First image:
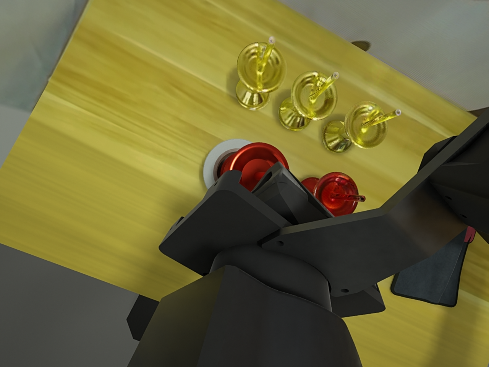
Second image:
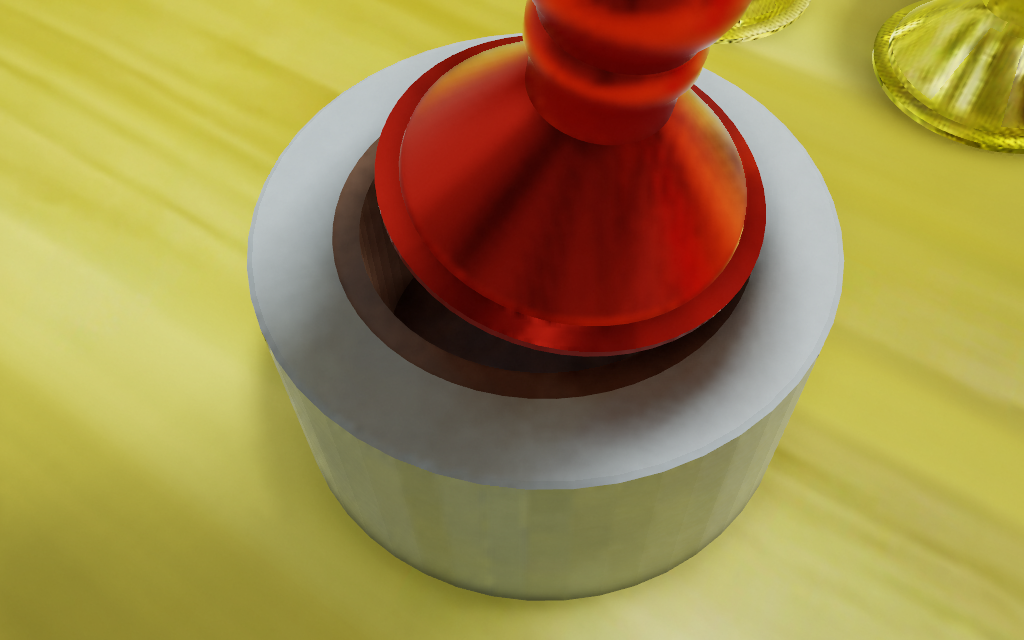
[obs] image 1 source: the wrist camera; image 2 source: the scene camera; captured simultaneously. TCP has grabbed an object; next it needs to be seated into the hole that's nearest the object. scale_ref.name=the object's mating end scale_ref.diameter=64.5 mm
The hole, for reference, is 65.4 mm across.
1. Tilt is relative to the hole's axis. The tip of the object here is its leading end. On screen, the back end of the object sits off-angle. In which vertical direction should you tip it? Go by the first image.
Up

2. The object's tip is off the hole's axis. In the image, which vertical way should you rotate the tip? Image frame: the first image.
Down

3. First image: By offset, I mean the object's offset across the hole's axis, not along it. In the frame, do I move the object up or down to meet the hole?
up

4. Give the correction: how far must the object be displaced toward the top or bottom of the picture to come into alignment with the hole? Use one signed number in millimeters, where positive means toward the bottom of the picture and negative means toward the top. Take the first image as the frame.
-3 mm

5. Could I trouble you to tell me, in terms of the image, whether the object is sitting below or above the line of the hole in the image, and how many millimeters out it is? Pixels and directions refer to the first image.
Below, 3 mm

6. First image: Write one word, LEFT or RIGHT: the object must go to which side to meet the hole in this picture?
LEFT

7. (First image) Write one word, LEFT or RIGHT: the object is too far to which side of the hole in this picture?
RIGHT

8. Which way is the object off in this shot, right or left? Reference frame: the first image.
It's off to the right.

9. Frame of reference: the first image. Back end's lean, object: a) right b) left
a

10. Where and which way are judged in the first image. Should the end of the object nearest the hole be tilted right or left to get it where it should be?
right

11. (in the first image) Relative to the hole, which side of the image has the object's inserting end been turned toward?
Left
